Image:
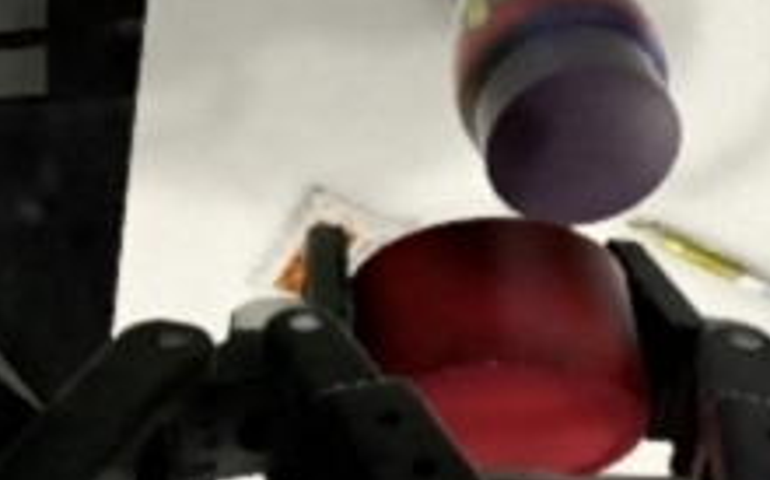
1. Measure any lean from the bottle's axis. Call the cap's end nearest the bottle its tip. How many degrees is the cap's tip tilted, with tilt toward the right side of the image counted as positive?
5°
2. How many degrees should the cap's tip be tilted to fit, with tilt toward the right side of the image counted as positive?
-5°
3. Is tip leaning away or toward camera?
toward
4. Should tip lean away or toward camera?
away
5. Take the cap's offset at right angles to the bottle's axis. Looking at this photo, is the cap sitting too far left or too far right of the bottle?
It's sitting too far left.
